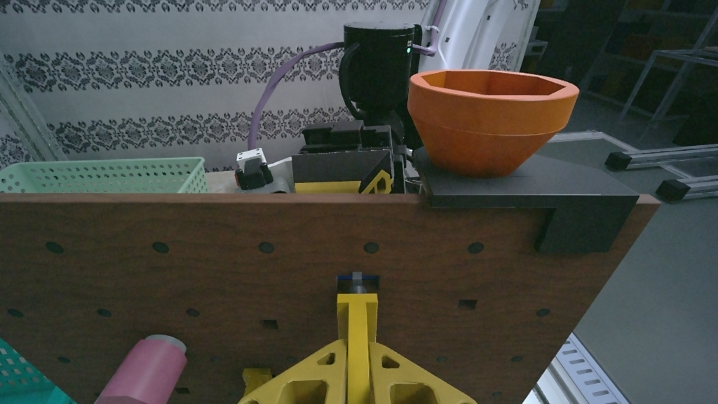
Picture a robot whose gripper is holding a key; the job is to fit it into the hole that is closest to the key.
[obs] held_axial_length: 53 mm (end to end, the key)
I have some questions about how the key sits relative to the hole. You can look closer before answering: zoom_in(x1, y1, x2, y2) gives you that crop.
zoom_in(260, 204, 460, 404)
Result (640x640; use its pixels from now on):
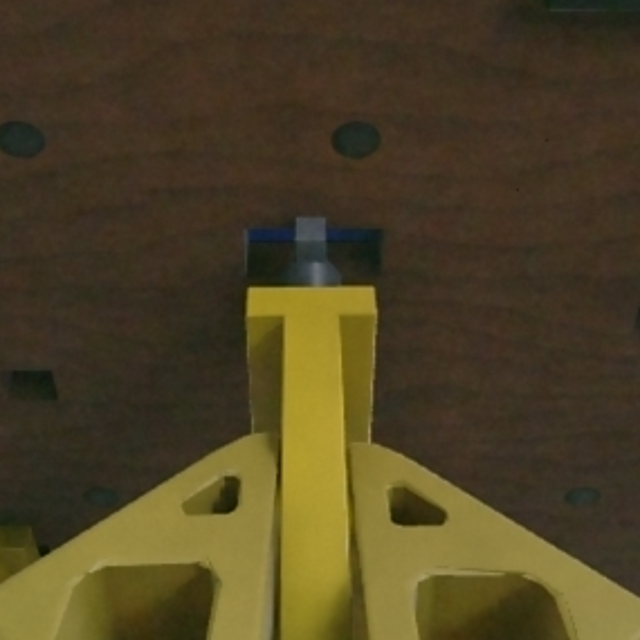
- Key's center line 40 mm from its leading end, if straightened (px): (309, 591)
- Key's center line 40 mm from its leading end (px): (313, 581)

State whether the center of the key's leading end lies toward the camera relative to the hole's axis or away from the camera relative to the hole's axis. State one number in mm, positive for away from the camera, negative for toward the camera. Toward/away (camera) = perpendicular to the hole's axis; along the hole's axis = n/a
0.1

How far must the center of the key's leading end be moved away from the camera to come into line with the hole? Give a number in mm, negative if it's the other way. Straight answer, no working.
-0.1
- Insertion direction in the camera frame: [-0.01, -0.56, 0.83]
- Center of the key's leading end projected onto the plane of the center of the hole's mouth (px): (309, 253)
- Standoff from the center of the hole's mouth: 1.1 mm
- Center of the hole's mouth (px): (313, 252)
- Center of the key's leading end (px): (309, 260)
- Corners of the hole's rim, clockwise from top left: (244, 229), (383, 229), (380, 275), (246, 275)

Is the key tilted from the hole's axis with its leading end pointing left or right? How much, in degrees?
Left, 1 degree

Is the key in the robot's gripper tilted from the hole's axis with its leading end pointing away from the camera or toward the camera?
Away

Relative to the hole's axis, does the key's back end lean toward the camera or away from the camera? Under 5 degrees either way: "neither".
neither
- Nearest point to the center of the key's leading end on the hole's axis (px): (313, 259)
